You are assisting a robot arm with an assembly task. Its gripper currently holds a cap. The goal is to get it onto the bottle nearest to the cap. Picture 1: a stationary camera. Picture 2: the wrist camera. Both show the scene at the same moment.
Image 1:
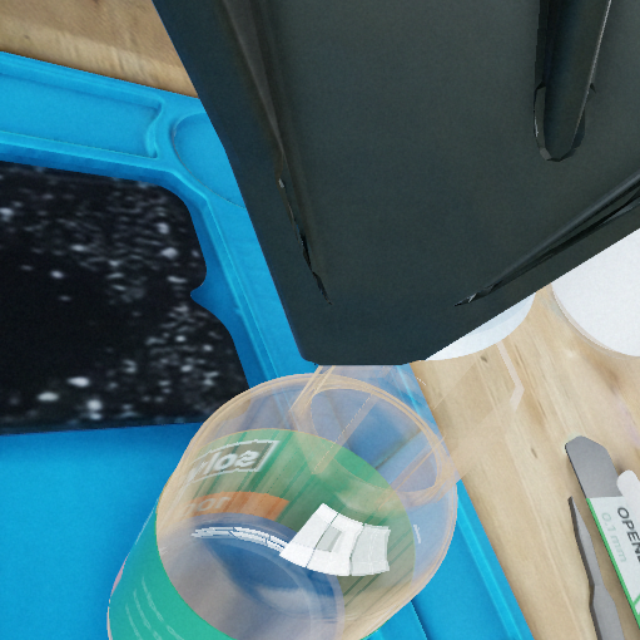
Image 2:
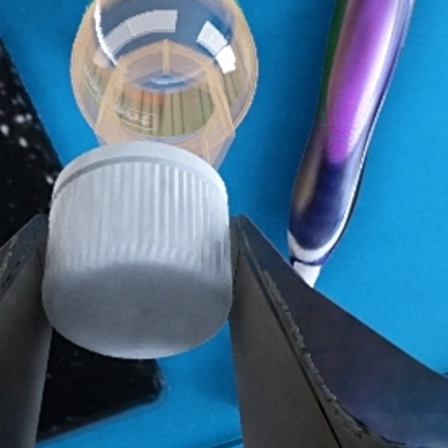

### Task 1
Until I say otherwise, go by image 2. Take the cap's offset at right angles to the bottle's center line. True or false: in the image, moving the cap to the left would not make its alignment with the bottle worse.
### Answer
False

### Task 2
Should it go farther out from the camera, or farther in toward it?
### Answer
Farther in toward the camera, 9 mm.

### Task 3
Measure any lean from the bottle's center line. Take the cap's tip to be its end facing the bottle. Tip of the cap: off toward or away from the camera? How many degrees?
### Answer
Toward, 24.0°

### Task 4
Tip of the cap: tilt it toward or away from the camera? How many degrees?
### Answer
Away, 24.0°

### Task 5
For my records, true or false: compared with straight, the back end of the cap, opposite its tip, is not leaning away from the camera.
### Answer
False
